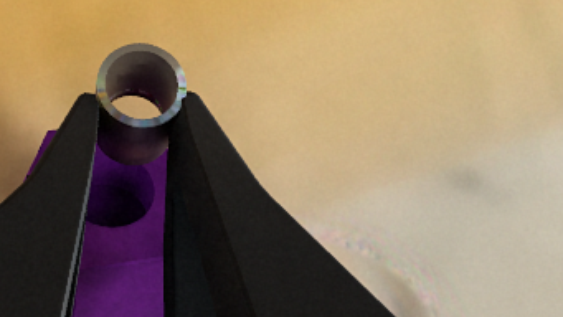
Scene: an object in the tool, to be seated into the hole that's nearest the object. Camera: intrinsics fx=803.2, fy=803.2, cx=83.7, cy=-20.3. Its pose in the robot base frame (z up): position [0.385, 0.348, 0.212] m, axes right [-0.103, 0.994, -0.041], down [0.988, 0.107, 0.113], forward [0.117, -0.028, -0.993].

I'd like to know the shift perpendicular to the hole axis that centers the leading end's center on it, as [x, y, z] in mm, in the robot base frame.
[1.2, -2.8, 1.9]

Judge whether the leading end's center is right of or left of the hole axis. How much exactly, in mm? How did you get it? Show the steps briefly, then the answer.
Leading end at (132, 126), hole at (109, 187)
Gap along the axis ≈ 16.0 mm
Pushed straight in, it lands at (124, 180)
Its miss has a component of 13.8 px right
Scale that way ≈ 5.13 px/mm
Offset = 13.8 / 5.13 = 2.7 mm
Answer: right, 2.7 mm

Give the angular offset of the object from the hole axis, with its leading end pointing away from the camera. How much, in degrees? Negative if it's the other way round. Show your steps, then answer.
If it were straight, the object would be seen about 41° from end-on
It's seen about 20° from end-on
Its tail end leans 41 - 20 = 21° closer to the camera, so its leading end points farther from the camera
Answer: 21

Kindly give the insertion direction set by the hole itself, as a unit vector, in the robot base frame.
[0.84, 0.01, -0.54]

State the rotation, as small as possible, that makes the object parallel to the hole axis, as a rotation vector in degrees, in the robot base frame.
[0, -21, 0]

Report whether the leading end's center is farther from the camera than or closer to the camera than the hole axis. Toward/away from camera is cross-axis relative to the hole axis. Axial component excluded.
farther

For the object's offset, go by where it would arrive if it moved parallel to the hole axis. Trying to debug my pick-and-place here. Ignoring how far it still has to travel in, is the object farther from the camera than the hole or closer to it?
Farther
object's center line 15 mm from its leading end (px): (139, 95)
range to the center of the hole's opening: 16.1 cm
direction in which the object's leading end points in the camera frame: [-0.02, 0.50, 0.87]
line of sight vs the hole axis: 37 degrees
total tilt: 21 degrees
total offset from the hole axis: 3.6 mm
